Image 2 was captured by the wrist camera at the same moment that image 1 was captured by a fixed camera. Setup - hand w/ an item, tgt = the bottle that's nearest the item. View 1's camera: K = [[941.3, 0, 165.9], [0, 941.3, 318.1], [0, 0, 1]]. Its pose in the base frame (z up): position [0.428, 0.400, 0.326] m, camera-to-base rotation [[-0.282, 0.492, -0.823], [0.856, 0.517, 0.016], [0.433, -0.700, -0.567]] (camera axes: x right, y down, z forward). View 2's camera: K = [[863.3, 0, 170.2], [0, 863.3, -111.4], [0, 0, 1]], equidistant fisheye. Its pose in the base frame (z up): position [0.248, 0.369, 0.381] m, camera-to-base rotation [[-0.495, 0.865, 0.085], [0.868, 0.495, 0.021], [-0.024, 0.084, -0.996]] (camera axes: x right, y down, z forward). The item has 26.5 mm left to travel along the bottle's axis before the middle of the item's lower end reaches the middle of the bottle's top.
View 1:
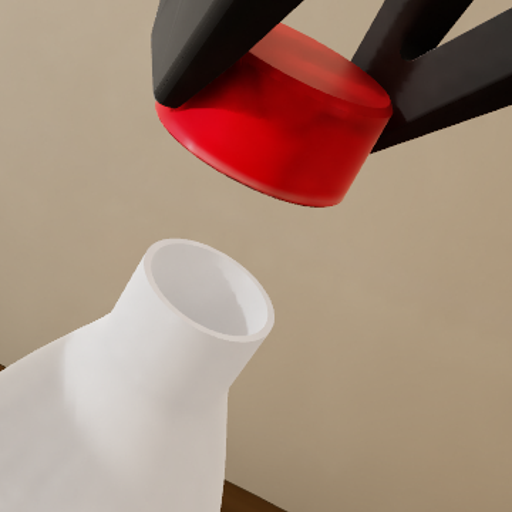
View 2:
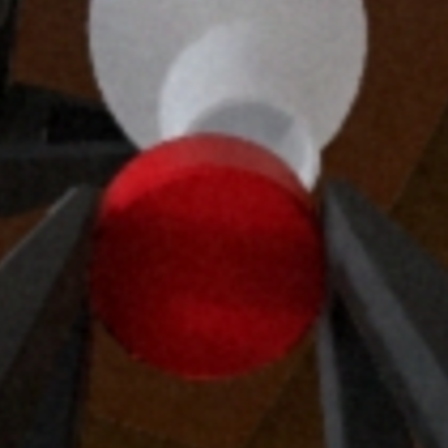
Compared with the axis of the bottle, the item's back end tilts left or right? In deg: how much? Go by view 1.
left, 3 degrees
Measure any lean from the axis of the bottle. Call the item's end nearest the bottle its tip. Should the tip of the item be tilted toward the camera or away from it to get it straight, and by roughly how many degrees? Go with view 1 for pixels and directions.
Away from the camera, 5°
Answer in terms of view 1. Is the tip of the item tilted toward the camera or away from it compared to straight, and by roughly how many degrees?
Toward the camera, 5°
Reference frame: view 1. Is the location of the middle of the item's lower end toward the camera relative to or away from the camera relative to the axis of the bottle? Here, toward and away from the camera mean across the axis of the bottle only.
toward
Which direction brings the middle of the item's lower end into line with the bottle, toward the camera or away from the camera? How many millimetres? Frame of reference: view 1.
away, 4.1 mm
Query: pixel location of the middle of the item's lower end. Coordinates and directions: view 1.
(250, 148)
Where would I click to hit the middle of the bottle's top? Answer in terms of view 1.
(210, 287)
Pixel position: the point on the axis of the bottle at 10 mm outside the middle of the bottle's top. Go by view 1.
(239, 242)
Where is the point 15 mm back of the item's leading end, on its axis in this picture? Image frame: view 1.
(298, 56)
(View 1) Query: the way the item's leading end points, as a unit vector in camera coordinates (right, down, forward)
[-0.41, 0.77, 0.49]
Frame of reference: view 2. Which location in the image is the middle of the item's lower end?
(207, 236)
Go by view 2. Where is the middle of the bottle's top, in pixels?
(248, 162)
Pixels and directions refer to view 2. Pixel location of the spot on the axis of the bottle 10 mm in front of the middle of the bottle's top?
(252, 186)
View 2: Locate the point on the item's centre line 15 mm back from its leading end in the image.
(209, 279)
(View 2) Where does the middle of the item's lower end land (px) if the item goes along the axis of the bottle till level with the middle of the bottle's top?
(204, 164)
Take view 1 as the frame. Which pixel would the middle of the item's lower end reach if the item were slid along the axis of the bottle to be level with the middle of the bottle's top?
(171, 278)
